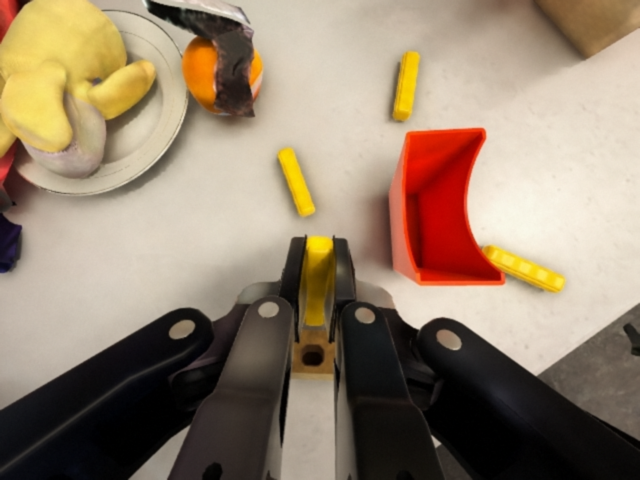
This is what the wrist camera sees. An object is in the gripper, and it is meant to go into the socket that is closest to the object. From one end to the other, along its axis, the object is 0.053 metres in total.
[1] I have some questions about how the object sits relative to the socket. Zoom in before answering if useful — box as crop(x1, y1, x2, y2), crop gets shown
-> crop(240, 280, 380, 420)
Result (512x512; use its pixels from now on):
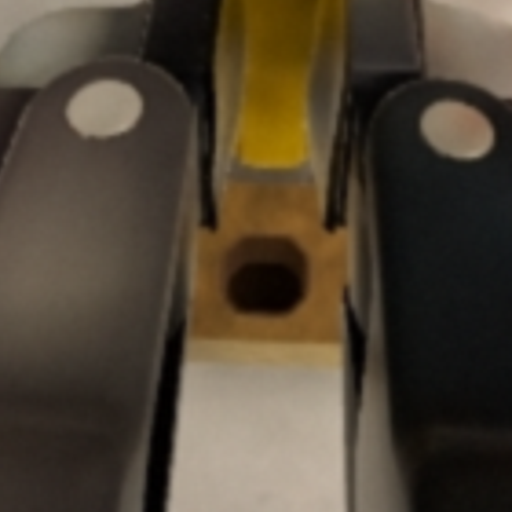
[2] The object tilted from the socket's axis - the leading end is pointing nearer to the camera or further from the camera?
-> Nearer
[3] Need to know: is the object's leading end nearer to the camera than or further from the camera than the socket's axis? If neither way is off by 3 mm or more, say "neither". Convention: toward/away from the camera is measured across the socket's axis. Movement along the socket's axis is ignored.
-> Further
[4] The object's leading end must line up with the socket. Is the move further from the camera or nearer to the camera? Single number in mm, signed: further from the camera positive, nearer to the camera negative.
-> -9.9
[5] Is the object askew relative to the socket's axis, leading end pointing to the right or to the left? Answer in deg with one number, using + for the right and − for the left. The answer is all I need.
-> 0
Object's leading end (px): (272, 142)
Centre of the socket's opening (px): (265, 274)
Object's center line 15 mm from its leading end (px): (276, 78)
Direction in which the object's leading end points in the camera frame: [-0.05, 0.80, 0.60]
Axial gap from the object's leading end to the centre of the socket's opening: 29.8 mm
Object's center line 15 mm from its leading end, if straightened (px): (275, 96)
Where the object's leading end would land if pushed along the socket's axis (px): (267, 212)
